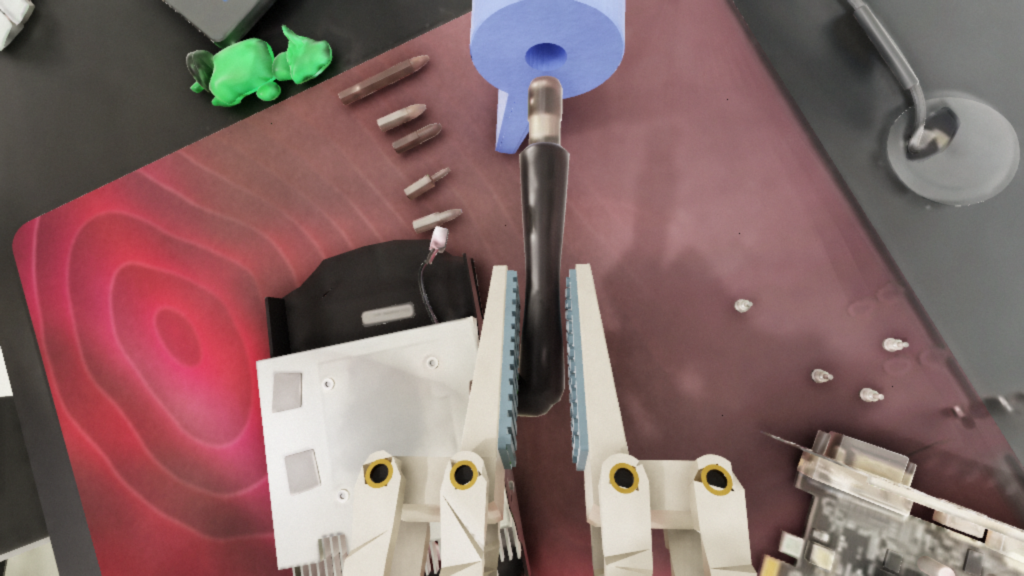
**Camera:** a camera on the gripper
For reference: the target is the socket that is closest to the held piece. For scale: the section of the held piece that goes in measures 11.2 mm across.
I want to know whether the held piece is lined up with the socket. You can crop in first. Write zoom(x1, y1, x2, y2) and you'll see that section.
zoom(400, 0, 630, 230)
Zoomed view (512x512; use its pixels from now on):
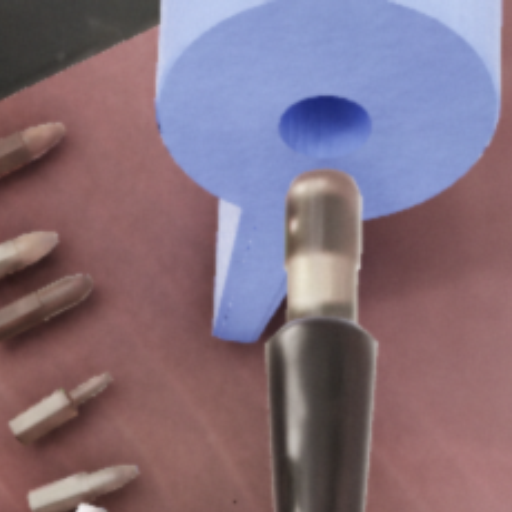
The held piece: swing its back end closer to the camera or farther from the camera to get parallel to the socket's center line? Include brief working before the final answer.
Leading end at (323, 183)
30 mm back along its center line: (319, 389)
If it were straight, that would be at (316, 379)
The difference has a component of 12.2 px farther from the camera
At about 2.81 px/mm, that's 12.2 / 2.81 = 4.3 mm
Its back end leans asin(4.3 / 30) = 8° that way, so its leading end points closer to the camera
Answer: Closer
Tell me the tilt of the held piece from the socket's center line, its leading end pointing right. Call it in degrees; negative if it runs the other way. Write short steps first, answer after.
Leading end at (323, 183)
30 mm back along its center line: (319, 389)
If it were straight, that would be at (316, 379)
The difference has a component of 2.7 px right
At about 6.97 px/mm, that's 2.7 / 6.97 = 0.4 mm
Its back end leans asin(0.4 / 30) = 1° that way, so its leading end points left
Answer: -1
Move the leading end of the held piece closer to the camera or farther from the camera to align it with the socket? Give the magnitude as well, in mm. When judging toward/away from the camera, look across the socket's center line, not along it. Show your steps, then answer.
Leading end at (323, 183), socket at (325, 128)
Gap along the axis ≈ 11.7 mm
Pushed straight in, it lands at (326, 110)
Its miss has a component of 17.8 px closer to the camera
Scale that way ≈ 4.53 px/mm
Offset = 17.8 / 4.53 = 3.9 mm
Answer: 3.9 mm farther
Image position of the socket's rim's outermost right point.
(372, 128)
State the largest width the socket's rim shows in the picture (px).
94
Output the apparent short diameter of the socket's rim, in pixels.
62
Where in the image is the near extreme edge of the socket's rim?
(326, 95)
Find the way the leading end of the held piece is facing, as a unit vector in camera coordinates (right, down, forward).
[0.02, -1.00, -0.01]
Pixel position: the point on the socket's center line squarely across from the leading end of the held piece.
(322, 199)
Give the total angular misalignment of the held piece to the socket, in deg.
8
